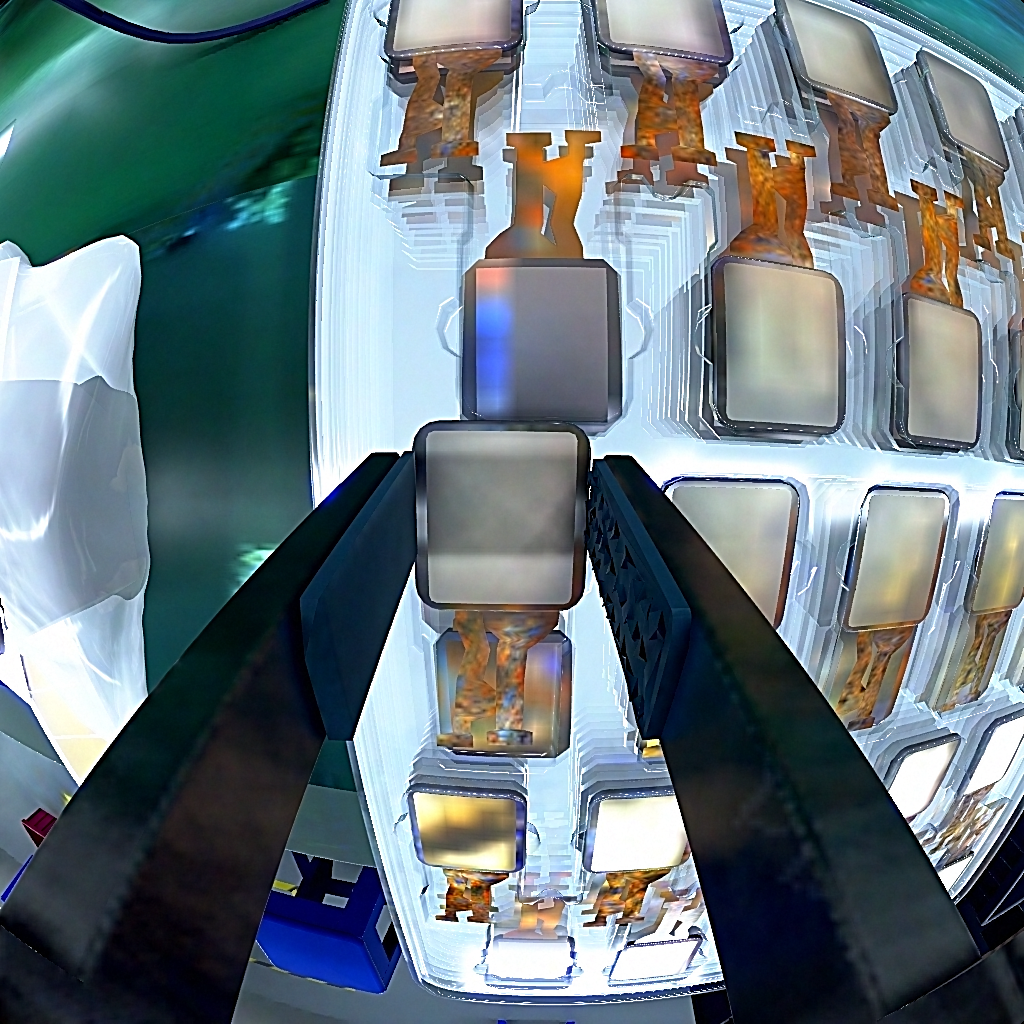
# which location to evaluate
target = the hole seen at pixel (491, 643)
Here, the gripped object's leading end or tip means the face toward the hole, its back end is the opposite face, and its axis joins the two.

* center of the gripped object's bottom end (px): [500, 517]
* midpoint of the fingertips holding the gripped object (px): [500, 501]
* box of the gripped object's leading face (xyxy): [413, 420, 590, 608]
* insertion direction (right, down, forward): [0.06, -0.20, 0.98]
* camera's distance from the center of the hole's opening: 11.1 cm
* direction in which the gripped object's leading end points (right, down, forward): [-0.01, -0.18, 0.98]
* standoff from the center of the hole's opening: 3 mm
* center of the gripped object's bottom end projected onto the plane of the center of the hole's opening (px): [502, 514]

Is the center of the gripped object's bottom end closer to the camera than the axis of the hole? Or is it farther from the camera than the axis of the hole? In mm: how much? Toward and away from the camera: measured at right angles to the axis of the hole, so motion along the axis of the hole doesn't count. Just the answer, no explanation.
29 mm closer

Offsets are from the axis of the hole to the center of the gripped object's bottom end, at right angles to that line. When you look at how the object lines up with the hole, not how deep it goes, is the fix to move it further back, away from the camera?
Yes

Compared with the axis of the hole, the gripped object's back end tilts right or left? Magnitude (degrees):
4° right

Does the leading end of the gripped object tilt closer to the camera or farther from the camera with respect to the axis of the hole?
farther

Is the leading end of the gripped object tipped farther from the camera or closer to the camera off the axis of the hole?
farther
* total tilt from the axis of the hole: 4°
